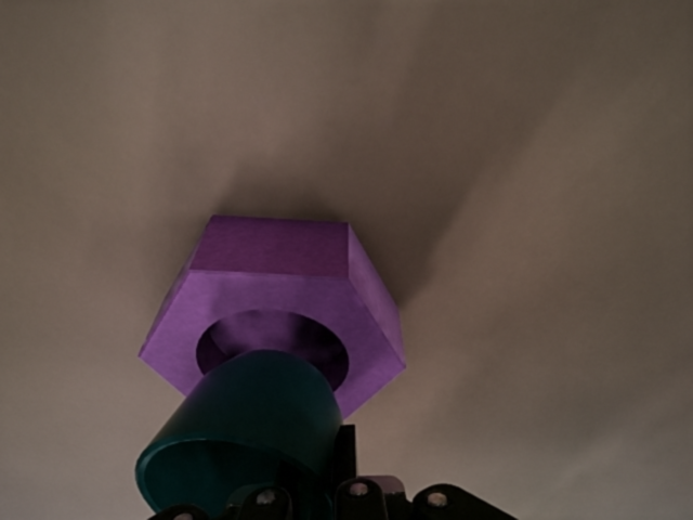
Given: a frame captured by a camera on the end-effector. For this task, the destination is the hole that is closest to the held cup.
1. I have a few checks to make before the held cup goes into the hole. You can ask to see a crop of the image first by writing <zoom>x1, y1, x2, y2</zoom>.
<zoom>110, 230, 400, 520</zoom>
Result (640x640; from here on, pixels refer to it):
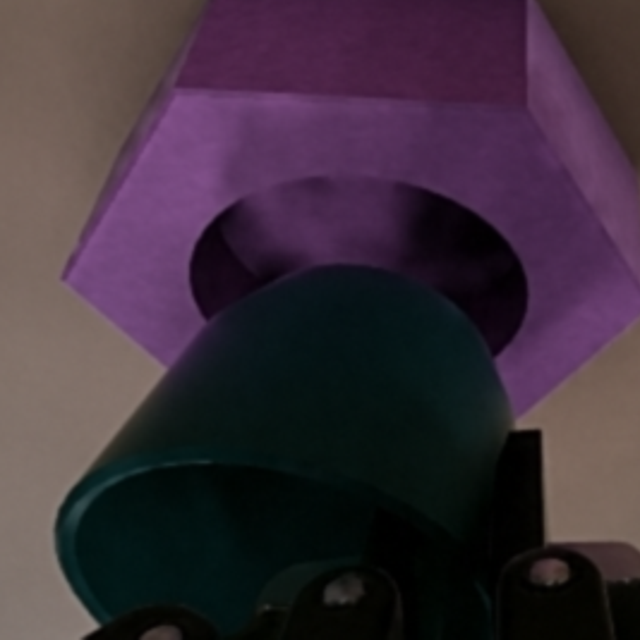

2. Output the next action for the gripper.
Swing the held cup's rear end 9° right and 5° away from the camera, pivoting on its leading end. Move the held cup 0.0031 m left and 0.0094 m toward the camera. Then slide it straight in.
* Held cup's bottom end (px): [369, 357]
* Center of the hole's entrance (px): [360, 295]
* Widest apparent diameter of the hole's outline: 339 px
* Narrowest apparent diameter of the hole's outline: 216 px
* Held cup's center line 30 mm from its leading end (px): [314, 511]
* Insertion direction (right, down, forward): [0.00, -0.62, 0.79]
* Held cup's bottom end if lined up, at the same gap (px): [356, 322]
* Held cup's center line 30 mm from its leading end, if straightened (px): [345, 525]
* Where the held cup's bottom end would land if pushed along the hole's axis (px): [373, 330]
